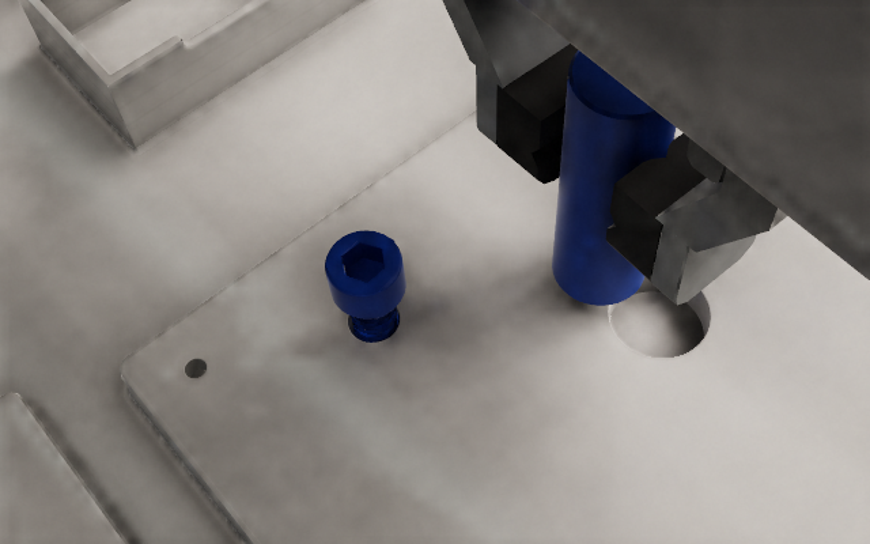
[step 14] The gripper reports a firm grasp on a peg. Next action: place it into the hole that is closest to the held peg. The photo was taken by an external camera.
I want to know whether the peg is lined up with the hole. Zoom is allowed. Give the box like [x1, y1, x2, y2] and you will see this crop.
[450, 10, 830, 390]
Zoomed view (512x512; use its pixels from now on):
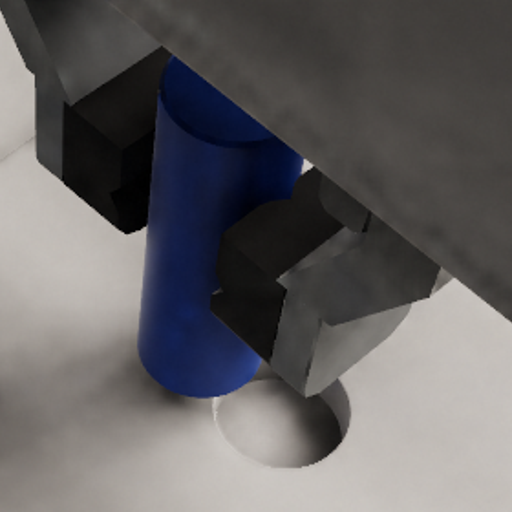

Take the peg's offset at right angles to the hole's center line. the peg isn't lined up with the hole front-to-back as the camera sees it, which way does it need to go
forward, toward the camera

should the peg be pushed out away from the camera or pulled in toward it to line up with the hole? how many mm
pulled in toward the camera, 4.3 mm

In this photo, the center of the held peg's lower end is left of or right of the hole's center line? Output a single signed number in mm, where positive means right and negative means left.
-11.5

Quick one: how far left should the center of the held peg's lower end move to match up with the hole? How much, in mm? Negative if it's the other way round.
-11.5

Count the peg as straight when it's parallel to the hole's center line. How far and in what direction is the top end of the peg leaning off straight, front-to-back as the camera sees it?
2° away from the camera

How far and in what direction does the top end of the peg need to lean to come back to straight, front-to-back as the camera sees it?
2° toward the camera

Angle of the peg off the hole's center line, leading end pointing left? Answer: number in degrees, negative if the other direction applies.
1

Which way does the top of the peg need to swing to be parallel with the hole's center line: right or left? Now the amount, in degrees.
1 deg left
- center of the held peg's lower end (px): (199, 346)
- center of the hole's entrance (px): (281, 407)
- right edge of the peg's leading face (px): (262, 357)
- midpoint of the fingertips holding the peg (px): (213, 253)
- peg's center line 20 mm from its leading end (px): (213, 253)
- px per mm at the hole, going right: 7.9
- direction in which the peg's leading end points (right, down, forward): [0.04, 0.54, 0.84]
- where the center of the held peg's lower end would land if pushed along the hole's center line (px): (197, 365)
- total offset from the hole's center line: 12.3 mm
